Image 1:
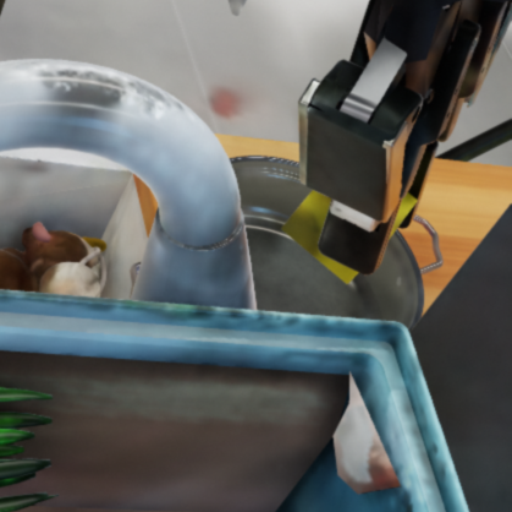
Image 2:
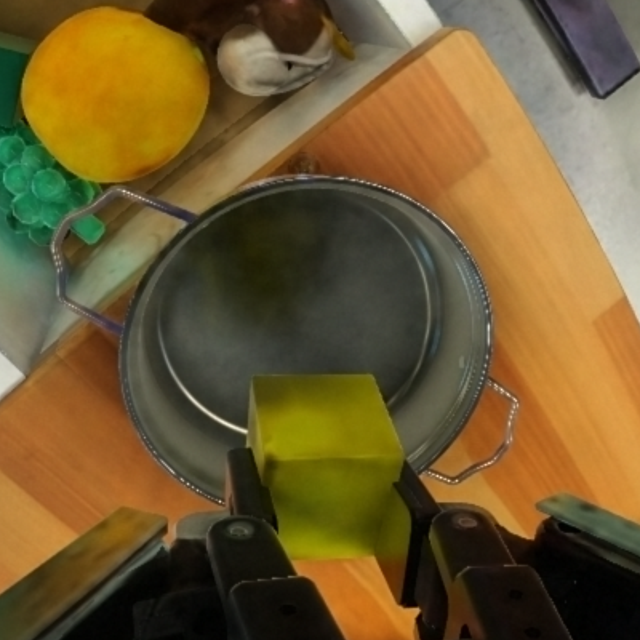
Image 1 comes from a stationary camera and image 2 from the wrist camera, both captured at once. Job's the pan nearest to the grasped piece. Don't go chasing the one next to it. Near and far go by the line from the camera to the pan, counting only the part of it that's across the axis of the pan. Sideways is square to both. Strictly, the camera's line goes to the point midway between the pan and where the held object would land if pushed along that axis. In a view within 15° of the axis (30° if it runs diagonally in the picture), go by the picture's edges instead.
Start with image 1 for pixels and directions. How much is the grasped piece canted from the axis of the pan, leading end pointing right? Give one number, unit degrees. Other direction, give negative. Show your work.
Leading end at [329, 237]
10 mm back along its center line: [343, 221]
If it were straight, that would be at [340, 219]
The difference has a component of 3.6 px right
At about 2.84 px/mm, that's 3.6 / 2.84 = 1.3 mm
Its rear end leans asin(1.3 / 10) = 7° that way, so its leading end points left
Answer: -7
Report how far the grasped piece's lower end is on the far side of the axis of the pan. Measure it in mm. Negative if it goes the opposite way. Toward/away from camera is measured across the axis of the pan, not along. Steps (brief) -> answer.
Image 1: leading end at [329, 237], pan at [300, 253]
Image 2: leading end at [306, 426], pan at [314, 367]
Let g be the gap along the axis, d the offset away from image 1's camera, and s the offset to the right in image 1
s ≈ 5.7 mm
In image 1 it looks 10.4 mm out along the axis: 0.75 g + 0.67 d = 10.4
In image 2 it looks -6.8 mm across the axis (right is positive): 0.95 d - 0.33 s = -6.8
Solving: g = 18.5 mm, d = -5.2 mm
Answer: -5.2
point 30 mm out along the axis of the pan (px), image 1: [332, 200]
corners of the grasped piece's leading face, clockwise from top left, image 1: [312, 190], [377, 244], [346, 285], [279, 229]
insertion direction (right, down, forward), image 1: [-0.28, 0.71, 0.65]
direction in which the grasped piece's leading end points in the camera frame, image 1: [-0.39, 0.64, 0.67]
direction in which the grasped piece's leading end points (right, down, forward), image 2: [-0.07, -0.55, 0.83]
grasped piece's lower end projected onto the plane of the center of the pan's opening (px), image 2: [294, 388]
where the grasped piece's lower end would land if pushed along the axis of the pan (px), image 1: [309, 269]
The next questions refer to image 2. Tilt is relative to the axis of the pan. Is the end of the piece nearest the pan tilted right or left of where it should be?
right
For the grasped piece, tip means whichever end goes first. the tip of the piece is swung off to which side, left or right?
right
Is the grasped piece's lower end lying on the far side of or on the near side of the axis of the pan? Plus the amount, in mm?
far side, 4.0 mm
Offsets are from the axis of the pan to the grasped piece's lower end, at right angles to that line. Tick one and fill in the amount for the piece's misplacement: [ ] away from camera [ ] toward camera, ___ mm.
Away from camera, 4.0 mm
